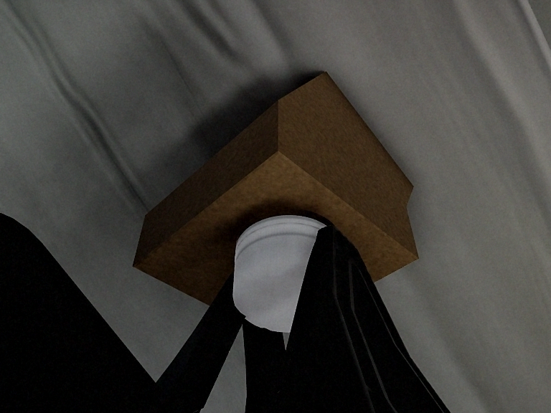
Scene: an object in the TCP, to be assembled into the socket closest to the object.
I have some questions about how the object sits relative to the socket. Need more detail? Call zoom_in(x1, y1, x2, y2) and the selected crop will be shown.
zoom_in(170, 90, 420, 340)
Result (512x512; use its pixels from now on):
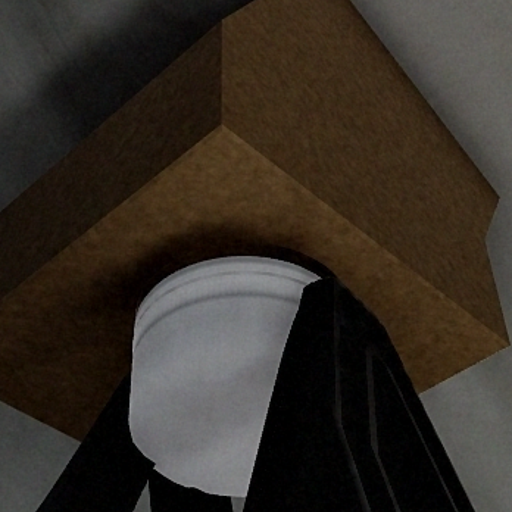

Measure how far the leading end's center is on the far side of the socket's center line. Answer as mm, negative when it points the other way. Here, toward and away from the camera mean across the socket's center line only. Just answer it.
-11.7

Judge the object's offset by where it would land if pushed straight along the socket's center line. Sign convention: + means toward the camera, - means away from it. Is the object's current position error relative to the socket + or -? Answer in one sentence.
The error is +.

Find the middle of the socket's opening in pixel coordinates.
x=243, y=317

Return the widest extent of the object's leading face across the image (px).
214 px

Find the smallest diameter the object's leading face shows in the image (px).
138 px

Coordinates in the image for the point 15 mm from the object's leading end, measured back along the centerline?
x=244, y=410

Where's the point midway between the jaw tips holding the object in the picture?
x=240, y=359

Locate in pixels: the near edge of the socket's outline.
x=242, y=242

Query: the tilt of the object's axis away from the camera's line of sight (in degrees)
50°

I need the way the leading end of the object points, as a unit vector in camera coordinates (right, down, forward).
[0.00, -0.71, 0.70]

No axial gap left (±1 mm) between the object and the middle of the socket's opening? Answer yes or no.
no

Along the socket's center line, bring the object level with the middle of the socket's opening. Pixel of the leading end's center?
x=240, y=270

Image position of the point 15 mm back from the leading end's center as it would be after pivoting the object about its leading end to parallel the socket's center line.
x=243, y=410
